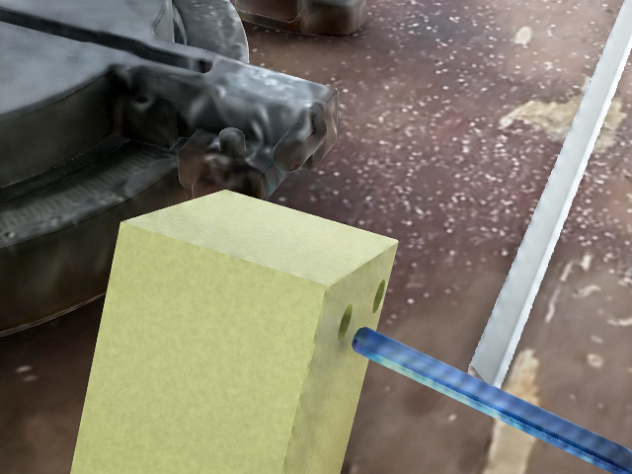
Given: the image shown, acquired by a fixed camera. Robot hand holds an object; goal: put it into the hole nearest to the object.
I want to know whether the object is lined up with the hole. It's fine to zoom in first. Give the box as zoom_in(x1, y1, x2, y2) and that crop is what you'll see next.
zoom_in(320, 260, 480, 420)
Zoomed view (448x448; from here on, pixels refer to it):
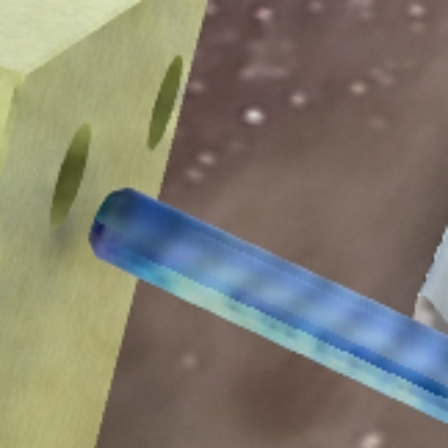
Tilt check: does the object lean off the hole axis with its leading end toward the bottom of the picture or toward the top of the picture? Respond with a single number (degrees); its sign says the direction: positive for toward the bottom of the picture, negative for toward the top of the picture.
-7
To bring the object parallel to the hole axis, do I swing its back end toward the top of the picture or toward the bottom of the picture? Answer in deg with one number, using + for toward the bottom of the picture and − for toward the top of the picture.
-7
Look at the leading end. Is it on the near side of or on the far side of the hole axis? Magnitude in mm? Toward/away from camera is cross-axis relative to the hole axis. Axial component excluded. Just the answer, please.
5.4 mm to the far side
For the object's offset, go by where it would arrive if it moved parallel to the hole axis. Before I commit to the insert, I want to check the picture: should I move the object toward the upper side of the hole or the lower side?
Move it toward the upper side in the picture.
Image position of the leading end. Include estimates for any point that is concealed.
(101, 217)
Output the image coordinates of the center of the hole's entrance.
(70, 176)
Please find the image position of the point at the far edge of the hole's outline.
(81, 179)
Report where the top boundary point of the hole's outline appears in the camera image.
(87, 121)
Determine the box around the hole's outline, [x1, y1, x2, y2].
[50, 122, 90, 230]
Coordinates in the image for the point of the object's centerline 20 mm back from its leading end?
(279, 300)
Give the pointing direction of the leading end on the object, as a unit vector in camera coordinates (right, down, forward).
[-0.88, -0.39, 0.27]
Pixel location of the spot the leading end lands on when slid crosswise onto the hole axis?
(100, 185)
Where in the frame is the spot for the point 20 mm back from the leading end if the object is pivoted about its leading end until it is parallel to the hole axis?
(288, 276)
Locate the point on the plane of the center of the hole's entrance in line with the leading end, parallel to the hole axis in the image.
(72, 207)
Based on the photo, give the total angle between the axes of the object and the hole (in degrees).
7
